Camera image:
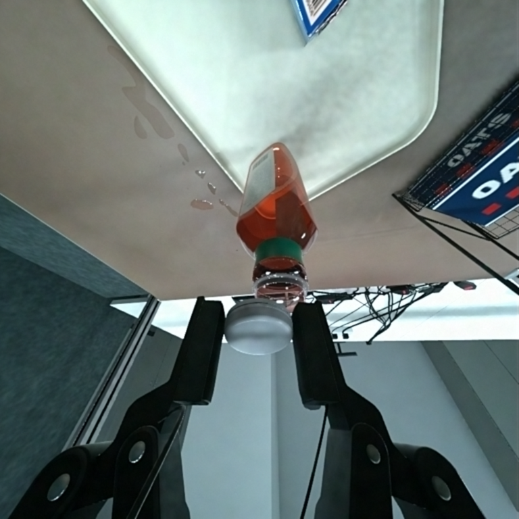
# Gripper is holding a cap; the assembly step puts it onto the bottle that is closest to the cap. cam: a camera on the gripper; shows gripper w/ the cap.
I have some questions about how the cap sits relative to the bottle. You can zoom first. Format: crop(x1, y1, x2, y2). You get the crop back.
crop(180, 250, 330, 400)
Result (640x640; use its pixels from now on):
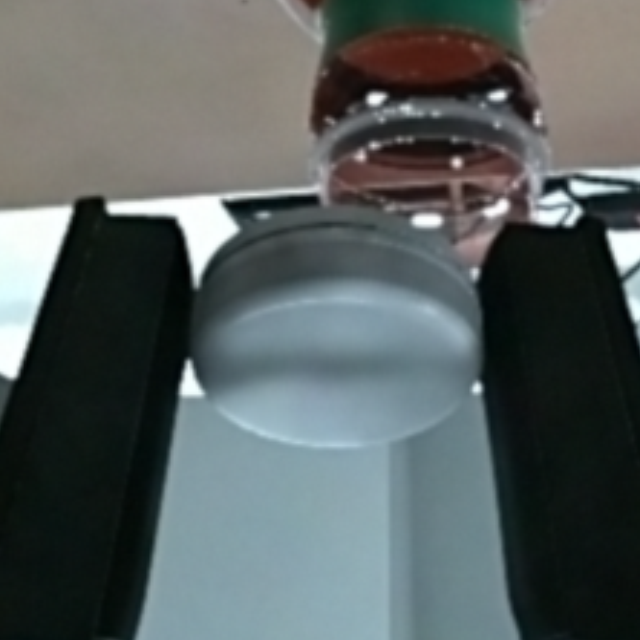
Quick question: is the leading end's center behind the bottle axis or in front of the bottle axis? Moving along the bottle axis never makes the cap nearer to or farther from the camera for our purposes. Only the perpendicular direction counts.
In front
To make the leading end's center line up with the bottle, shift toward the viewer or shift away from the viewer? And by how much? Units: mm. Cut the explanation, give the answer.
Away, 5 mm
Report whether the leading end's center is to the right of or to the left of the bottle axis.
Left
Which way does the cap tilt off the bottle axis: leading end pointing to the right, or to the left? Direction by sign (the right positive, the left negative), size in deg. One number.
-3
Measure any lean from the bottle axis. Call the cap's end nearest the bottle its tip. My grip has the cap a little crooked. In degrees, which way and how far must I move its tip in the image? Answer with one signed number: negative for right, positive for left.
-3°
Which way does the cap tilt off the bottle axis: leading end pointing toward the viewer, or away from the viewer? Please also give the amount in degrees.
Away, 15 degrees
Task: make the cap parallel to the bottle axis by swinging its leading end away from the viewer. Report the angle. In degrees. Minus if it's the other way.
-15
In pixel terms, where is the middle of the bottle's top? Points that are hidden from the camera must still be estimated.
[429, 252]
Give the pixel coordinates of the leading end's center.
[336, 299]
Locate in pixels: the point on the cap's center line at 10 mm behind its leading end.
[336, 365]
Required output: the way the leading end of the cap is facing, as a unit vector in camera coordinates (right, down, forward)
[0.00, -0.56, 0.83]
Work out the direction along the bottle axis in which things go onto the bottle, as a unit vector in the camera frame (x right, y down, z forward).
[0.04, -0.76, 0.65]
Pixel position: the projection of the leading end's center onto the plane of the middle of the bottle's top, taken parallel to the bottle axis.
[339, 237]
